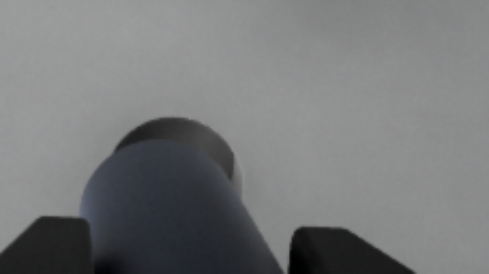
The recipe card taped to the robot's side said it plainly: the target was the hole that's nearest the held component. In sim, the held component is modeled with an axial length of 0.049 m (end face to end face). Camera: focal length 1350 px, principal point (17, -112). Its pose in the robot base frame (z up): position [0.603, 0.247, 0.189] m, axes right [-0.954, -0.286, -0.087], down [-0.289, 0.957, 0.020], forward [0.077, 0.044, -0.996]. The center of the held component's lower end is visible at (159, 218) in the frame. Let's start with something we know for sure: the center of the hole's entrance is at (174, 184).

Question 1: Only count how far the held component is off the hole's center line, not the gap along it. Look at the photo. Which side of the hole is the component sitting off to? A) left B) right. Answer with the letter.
A
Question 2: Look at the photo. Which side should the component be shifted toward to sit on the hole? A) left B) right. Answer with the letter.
B
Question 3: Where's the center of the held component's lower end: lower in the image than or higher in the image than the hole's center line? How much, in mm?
4.8 mm higher
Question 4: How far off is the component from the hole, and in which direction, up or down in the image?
4.8 mm up
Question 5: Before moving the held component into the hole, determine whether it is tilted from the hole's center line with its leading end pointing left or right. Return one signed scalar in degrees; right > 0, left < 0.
-3.6
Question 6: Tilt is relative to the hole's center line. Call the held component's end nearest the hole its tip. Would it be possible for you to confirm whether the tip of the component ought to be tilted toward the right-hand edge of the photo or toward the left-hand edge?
It ought to be tilted toward the right-hand edge.
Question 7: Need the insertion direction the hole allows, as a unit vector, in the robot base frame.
[0.00, 0.00, -1.00]
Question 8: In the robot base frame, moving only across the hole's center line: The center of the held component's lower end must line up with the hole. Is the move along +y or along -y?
+y
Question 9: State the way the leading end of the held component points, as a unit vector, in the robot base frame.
[0.05, 0.04, -1.00]
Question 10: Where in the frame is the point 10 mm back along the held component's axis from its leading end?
(167, 244)
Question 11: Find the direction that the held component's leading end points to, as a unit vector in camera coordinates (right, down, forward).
[0.02, 0.00, 1.00]
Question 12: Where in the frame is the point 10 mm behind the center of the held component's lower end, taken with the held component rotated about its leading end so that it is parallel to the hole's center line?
(160, 246)
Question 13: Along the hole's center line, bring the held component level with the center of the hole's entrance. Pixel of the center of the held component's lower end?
(154, 146)
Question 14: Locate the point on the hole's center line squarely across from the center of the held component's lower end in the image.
(184, 266)
